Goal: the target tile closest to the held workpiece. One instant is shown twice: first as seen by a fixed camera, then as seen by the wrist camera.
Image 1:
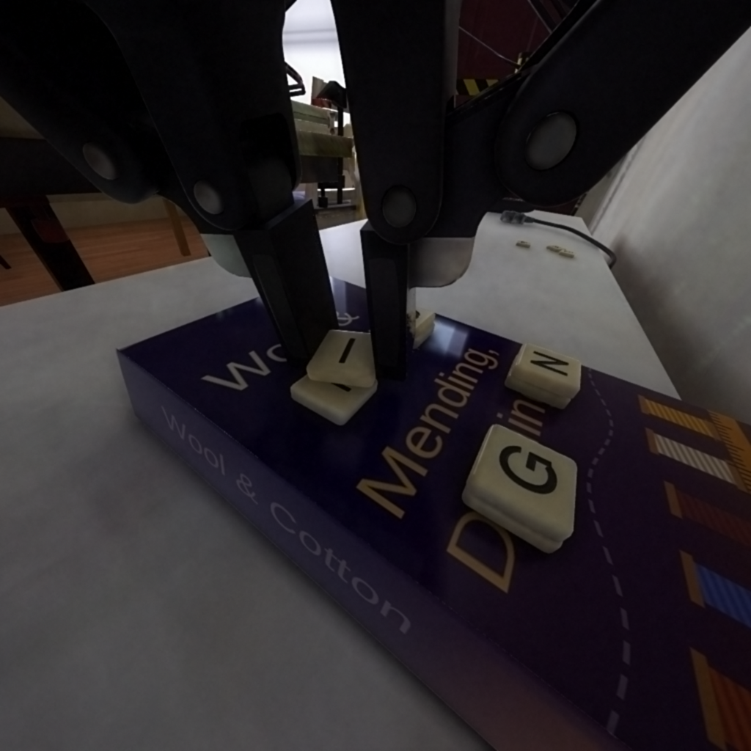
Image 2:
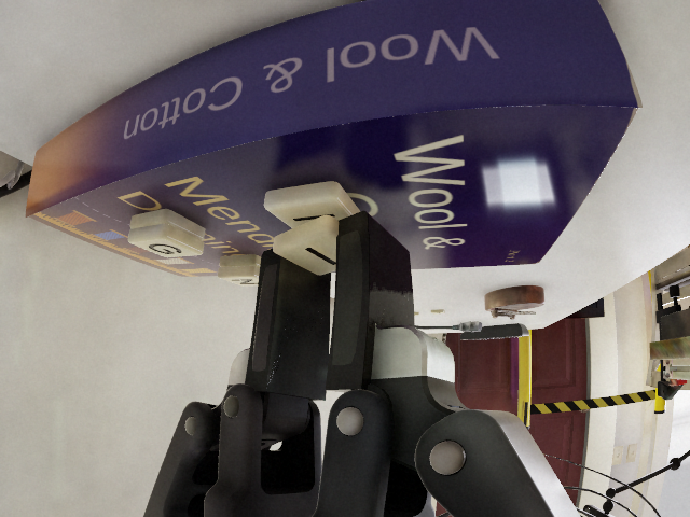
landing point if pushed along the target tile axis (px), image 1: (348, 371)
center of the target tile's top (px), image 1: (335, 382)
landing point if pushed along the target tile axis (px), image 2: (324, 227)

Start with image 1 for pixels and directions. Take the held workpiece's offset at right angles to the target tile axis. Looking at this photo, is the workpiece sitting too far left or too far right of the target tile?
It's sitting too far right.

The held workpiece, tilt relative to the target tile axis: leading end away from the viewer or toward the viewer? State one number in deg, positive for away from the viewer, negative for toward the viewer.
+5

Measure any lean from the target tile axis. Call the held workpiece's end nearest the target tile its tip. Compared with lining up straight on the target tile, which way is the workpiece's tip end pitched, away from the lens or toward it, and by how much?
Away from the lens, 5°
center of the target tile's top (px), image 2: (313, 218)
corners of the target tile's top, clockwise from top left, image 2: (260, 207), (336, 197), (362, 228), (297, 234)

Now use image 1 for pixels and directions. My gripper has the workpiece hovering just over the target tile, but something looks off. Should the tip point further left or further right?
Further left.

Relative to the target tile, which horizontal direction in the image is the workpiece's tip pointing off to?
Right

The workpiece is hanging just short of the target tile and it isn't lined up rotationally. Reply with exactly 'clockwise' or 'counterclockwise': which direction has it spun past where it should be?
counterclockwise

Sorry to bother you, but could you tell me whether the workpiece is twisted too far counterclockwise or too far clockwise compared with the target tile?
Counterclockwise
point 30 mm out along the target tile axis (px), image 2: (305, 340)

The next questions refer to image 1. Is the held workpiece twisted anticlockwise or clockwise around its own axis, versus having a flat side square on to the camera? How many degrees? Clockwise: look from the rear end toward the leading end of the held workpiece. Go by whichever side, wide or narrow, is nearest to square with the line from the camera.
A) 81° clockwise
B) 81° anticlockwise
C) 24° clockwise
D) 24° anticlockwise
C
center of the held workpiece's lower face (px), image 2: (323, 241)
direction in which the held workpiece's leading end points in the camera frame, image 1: [0.06, 0.70, 0.71]
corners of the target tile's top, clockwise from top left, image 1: (286, 386), (330, 355), (380, 378), (342, 417)
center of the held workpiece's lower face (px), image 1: (349, 361)
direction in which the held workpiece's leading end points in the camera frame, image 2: [0.02, -0.89, 0.45]

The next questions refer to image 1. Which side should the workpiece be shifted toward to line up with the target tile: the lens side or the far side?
the lens side

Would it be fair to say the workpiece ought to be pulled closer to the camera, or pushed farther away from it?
pulled
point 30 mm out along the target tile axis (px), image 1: (335, 282)

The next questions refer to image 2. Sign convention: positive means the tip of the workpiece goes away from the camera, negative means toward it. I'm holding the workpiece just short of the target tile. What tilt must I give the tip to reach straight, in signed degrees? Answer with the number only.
-11

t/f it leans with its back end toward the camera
true

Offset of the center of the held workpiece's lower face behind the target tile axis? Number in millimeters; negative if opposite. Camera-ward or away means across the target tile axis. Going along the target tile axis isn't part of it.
+6.0

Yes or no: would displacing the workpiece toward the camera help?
Yes
